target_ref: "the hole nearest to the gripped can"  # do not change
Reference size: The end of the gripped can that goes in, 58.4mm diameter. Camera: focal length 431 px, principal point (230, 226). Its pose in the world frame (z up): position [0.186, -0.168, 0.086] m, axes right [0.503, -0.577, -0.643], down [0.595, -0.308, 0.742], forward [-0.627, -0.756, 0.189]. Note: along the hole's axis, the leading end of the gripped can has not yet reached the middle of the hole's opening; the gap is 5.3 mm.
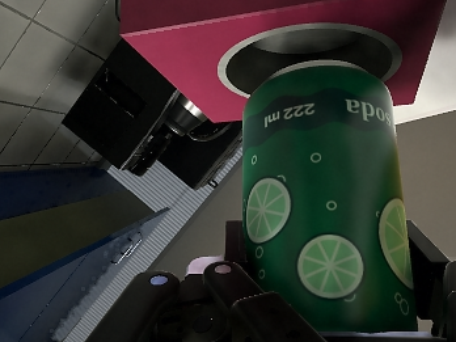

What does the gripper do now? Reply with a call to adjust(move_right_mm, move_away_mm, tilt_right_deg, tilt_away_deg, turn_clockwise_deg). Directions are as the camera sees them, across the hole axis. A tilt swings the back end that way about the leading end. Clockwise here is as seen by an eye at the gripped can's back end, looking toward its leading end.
adjust(-2.8, -12.6, -2, 12, 0)
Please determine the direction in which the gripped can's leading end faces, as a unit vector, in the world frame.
[-0.75, 0.08, -0.66]
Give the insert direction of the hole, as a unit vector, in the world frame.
[-0.64, 0.24, -0.73]
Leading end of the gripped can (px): (313, 97)
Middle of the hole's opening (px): (306, 72)
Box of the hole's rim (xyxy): [225, 28, 392, 101]
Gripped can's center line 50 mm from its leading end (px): (320, 214)
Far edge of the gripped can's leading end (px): (314, 127)
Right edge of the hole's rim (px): (391, 65)
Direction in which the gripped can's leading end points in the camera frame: [0.01, -0.96, 0.29]
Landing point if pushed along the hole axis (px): (313, 84)
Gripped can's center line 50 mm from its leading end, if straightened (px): (315, 219)
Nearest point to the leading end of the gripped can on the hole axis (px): (306, 85)
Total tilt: 12°
